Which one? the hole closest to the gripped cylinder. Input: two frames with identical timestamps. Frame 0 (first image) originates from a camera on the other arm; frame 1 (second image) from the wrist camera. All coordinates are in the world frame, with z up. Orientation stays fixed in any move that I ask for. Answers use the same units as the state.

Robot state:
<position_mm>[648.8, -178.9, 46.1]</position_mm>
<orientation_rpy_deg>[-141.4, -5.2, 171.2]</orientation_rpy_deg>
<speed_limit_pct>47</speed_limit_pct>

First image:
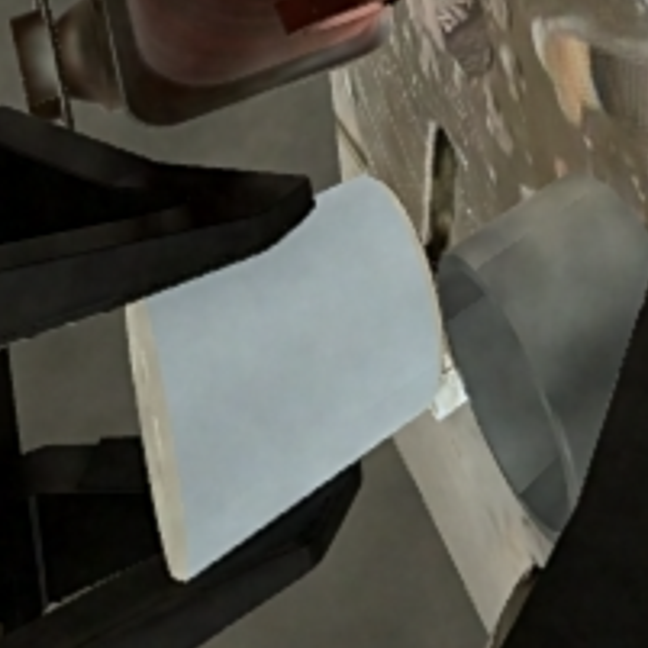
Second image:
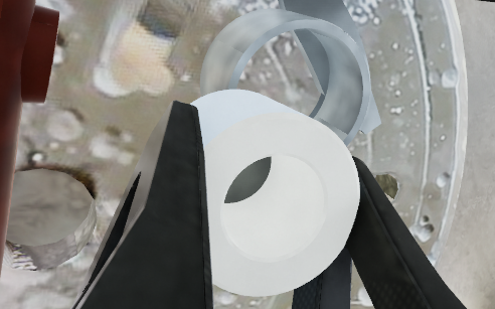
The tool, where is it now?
[648.8, -178.9, 46.1]
